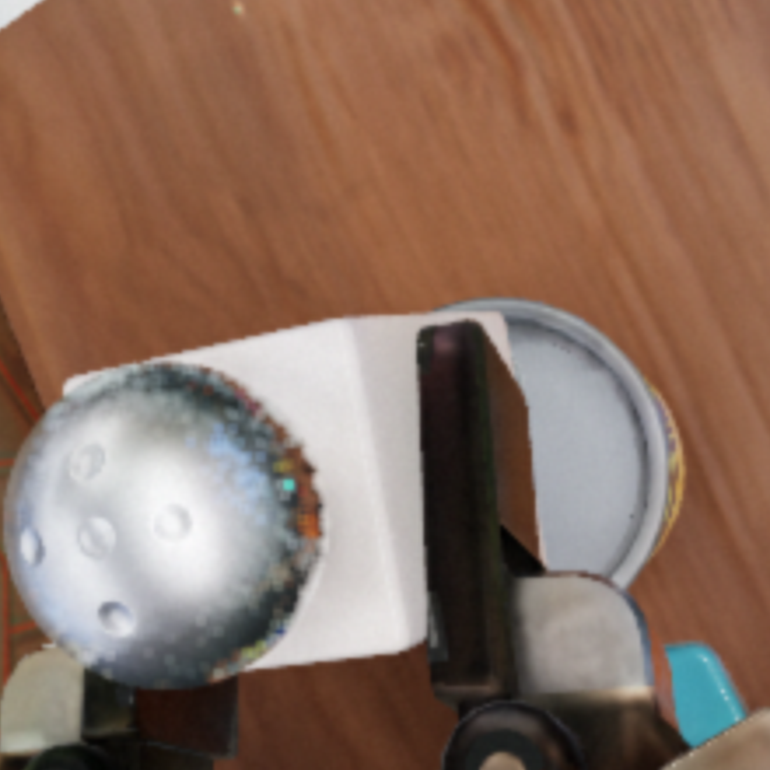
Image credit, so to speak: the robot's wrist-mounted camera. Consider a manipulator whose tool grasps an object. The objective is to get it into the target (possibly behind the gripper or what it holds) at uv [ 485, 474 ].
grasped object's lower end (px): (399, 468)
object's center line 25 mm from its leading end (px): (339, 482)
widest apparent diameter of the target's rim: 317 px
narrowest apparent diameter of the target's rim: 309 px
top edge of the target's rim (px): (486, 314)
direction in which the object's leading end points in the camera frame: [0.32, -0.09, 0.94]

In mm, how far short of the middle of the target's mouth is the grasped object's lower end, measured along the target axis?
Unclear when looking along the axis: probably 48 to 71 mm. A look from the side would settle it.
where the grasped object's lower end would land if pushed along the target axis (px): (505, 466)
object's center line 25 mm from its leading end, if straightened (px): (333, 469)

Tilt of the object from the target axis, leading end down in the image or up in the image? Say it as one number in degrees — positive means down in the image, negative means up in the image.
-3
